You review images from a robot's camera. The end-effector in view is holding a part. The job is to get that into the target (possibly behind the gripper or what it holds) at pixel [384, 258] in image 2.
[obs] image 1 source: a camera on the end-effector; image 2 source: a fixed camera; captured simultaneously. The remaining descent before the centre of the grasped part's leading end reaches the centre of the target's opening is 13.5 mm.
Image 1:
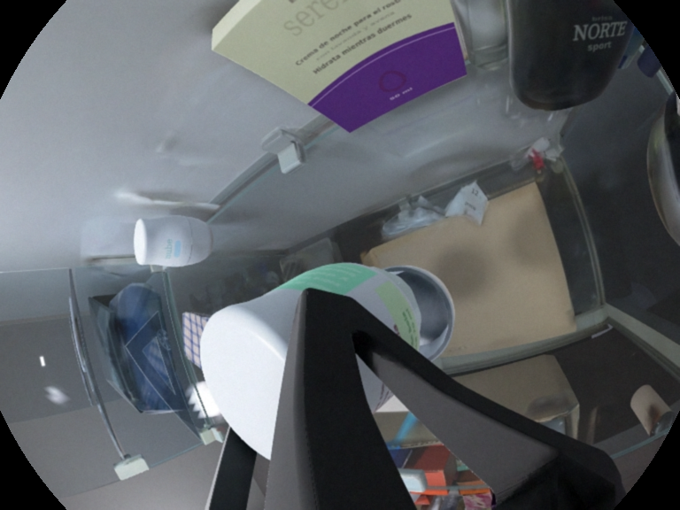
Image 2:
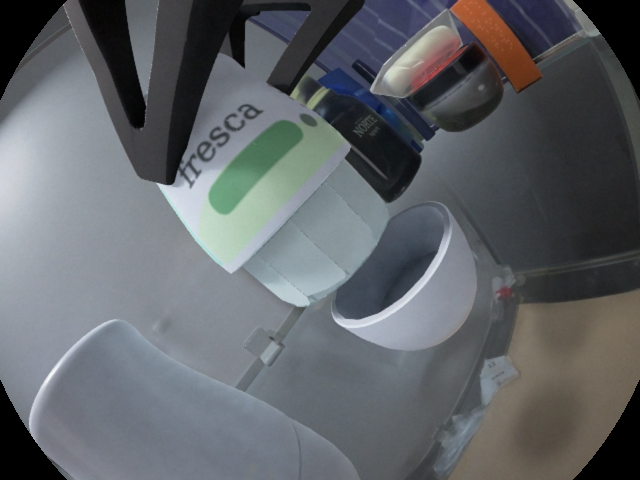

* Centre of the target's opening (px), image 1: [399, 319]
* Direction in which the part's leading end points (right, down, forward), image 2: [0.71, 0.67, 0.23]
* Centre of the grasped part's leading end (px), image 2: [335, 252]
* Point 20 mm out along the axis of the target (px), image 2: [342, 218]
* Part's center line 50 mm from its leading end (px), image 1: [305, 364]

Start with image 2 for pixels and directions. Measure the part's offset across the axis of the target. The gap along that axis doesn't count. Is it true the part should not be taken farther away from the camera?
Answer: Yes
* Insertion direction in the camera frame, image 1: [0.52, -0.04, 0.85]
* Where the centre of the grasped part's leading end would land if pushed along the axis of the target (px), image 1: [383, 309]
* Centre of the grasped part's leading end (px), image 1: [371, 316]

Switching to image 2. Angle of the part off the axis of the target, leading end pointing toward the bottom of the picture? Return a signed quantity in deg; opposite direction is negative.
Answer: 2

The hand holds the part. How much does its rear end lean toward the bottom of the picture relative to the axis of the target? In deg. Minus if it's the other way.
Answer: -2

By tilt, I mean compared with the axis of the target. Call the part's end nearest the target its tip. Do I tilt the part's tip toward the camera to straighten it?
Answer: Yes.

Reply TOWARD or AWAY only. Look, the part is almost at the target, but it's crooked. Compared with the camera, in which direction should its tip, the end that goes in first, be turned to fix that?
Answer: TOWARD
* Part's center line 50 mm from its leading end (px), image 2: [224, 147]
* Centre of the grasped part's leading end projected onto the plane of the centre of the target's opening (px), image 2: [363, 276]
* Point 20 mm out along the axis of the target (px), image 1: [384, 332]

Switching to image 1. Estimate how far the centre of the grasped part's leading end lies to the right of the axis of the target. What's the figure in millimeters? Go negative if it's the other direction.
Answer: -9.1

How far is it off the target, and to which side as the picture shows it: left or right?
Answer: 9.1 mm to the left
